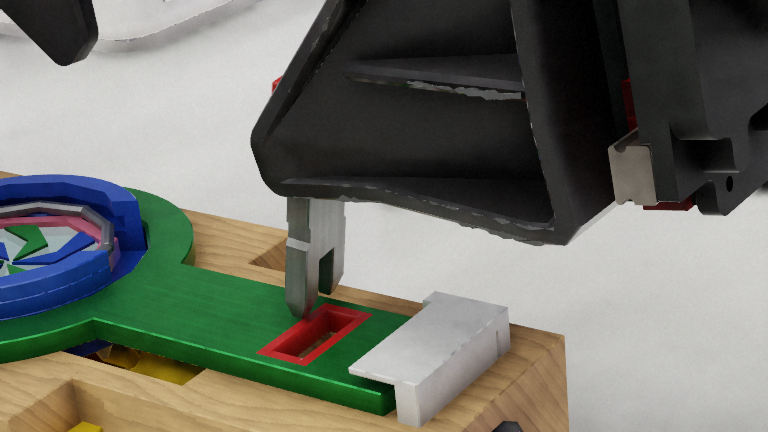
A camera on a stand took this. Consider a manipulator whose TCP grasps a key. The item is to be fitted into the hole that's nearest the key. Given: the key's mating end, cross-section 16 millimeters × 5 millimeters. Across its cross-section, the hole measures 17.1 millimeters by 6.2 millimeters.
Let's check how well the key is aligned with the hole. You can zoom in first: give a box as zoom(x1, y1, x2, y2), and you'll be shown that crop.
zoom(220, 170, 440, 390)
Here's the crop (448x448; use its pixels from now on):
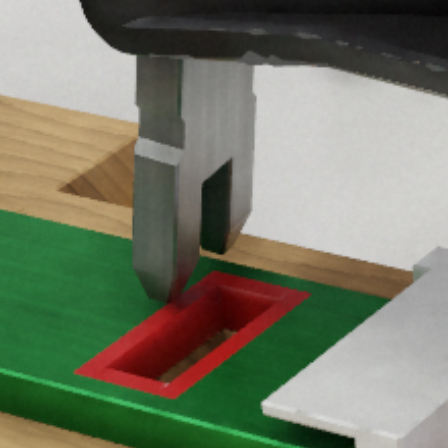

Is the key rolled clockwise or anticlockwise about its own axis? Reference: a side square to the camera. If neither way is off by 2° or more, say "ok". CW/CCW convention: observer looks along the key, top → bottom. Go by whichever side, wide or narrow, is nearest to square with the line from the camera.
clockwise

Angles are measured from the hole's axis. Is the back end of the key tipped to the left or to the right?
right

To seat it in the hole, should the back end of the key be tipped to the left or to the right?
left

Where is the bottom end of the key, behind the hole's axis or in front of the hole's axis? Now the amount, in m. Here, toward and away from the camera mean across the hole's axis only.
behind, 0.012 m

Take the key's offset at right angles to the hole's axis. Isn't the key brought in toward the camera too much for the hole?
No

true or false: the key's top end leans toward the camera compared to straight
true

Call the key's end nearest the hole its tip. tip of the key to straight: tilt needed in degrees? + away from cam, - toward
-5°

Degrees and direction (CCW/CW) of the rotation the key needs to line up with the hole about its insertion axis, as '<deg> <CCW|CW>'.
7 CW

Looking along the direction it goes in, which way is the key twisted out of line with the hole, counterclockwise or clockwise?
It's twisted 7° counterclockwise out of line.
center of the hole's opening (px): [194, 332]
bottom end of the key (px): [191, 272]
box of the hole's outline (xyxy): [112, 287, 273, 380]
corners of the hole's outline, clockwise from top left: [112, 366], [219, 287], [273, 300], [167, 380]
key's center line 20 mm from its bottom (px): [197, 95]
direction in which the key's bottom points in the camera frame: [-0.05, 0.88, 0.48]
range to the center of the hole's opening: 32.6 cm

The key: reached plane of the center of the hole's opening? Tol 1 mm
yes
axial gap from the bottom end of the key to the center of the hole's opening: 0.001 m
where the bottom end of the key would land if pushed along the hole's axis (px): [192, 278]
